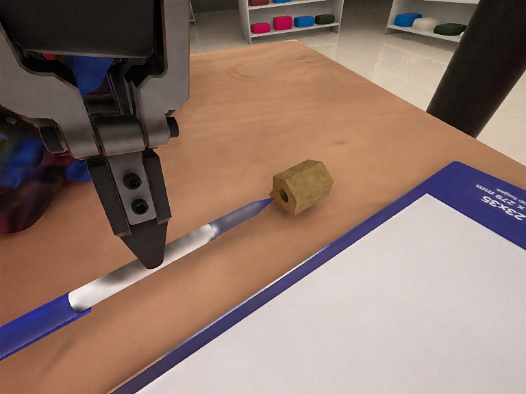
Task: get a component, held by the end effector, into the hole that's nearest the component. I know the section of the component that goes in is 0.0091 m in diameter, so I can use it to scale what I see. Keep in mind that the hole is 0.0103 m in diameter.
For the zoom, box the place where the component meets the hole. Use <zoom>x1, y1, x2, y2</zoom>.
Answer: <zoom>230, 150, 330, 250</zoom>
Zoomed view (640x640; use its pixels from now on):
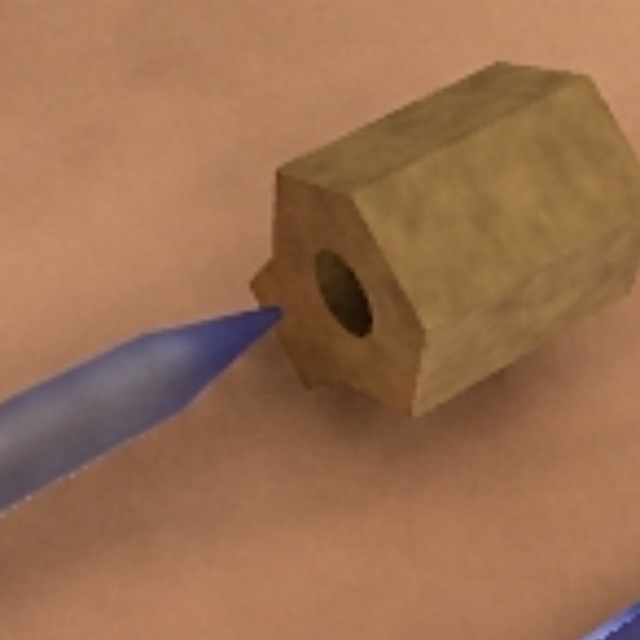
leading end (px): (279, 311)
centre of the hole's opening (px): (342, 293)
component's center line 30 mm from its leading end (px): (41, 435)
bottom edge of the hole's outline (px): (365, 337)
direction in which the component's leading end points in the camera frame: [0.79, -0.40, 0.46]
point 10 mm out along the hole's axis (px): (264, 334)
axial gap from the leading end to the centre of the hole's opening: 6 mm
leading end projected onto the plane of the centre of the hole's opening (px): (322, 288)

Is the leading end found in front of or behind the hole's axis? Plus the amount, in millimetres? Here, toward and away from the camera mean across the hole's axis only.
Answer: behind, 4 mm

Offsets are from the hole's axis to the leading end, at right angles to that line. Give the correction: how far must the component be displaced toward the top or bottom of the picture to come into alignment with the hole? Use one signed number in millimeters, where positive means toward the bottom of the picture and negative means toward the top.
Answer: +1 mm

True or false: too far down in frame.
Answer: False

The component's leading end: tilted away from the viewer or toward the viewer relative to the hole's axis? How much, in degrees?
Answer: away, 8°

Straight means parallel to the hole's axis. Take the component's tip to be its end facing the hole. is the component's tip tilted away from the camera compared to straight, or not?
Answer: yes
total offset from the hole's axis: 4 mm
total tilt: 8°
